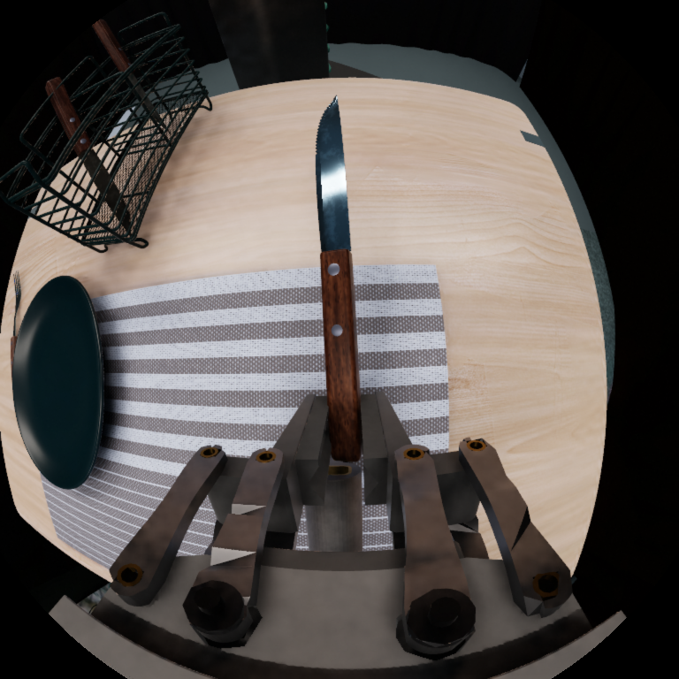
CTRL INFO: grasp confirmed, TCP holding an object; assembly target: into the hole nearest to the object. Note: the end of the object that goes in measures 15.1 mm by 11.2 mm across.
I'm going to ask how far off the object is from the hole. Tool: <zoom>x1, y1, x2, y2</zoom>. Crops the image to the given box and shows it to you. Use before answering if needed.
<zoom>280, 350, 430, 500</zoom>
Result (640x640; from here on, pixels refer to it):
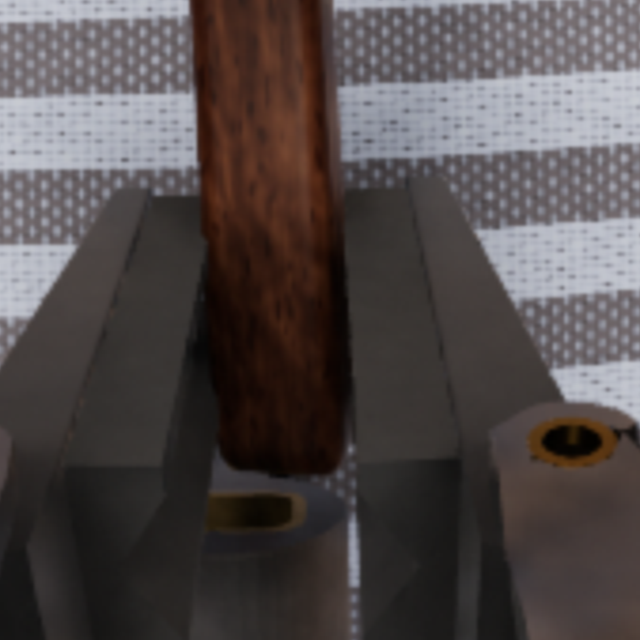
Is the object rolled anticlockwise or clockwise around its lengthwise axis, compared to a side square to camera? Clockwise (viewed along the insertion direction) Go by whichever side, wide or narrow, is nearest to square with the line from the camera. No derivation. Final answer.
clockwise
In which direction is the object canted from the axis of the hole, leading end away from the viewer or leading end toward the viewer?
away
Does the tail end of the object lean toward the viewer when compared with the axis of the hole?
yes
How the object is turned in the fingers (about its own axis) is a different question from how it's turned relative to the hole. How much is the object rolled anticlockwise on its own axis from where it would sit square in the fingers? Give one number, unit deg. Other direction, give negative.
-13
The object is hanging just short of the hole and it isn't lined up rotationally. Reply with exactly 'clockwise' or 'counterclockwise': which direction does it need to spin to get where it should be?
counterclockwise
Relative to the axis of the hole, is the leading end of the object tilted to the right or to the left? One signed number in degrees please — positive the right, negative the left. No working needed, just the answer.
1
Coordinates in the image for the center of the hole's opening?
(222, 511)
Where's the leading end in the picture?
(287, 464)
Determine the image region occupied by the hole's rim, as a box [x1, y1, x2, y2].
[144, 493, 294, 528]
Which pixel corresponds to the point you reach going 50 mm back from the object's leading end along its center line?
(264, 34)
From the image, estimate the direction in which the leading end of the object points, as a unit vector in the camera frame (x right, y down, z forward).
[0.05, 1.00, 0.01]
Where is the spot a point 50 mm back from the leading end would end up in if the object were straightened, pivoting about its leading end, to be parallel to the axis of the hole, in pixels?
(271, 33)
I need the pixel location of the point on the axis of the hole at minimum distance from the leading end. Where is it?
(220, 466)
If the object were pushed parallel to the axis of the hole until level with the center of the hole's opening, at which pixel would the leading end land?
(288, 509)
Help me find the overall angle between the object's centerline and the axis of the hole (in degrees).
9 degrees
